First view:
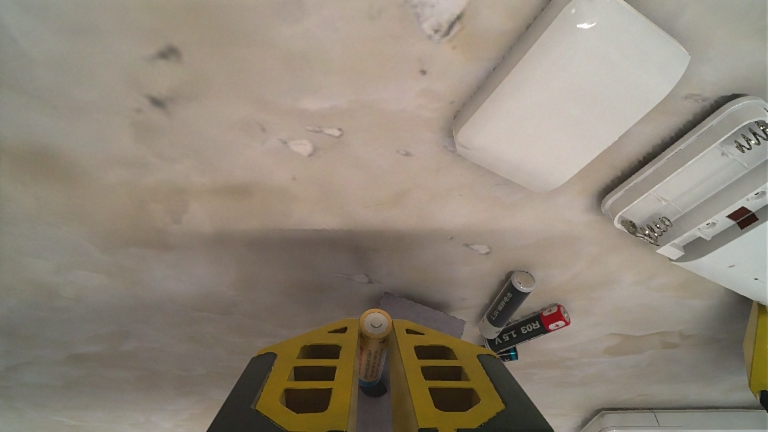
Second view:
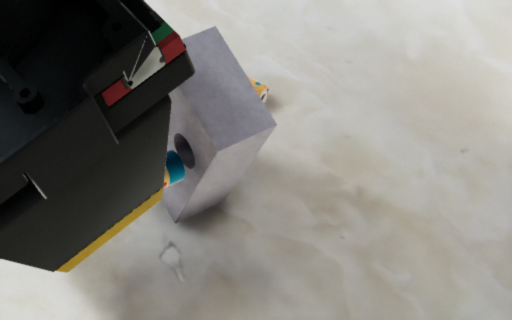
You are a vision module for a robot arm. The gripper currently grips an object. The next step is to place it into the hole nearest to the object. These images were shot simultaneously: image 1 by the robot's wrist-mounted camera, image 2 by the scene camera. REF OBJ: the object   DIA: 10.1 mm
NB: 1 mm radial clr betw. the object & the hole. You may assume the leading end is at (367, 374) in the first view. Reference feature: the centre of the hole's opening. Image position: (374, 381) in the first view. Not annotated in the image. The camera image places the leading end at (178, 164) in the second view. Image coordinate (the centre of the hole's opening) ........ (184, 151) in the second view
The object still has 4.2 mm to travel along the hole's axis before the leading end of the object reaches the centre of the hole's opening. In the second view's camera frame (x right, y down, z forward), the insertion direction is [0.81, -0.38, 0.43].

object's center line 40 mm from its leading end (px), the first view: (375, 326)
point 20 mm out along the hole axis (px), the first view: (378, 357)
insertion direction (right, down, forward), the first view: [-0.09, 0.67, 0.73]
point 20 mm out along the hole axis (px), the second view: (128, 176)
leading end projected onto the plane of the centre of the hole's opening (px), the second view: (189, 159)
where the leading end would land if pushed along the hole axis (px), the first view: (366, 378)

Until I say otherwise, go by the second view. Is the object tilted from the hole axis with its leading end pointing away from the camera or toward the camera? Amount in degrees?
away, 3 deg

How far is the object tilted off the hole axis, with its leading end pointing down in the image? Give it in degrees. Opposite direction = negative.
2

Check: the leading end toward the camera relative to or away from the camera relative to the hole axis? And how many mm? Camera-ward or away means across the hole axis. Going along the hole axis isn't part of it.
toward, 1.1 mm

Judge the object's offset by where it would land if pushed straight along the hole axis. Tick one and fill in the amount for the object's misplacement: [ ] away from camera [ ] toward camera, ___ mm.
Toward camera, 1.1 mm

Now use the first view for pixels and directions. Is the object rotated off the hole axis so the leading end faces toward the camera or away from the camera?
away

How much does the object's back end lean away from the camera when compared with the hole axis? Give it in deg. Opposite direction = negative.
-3
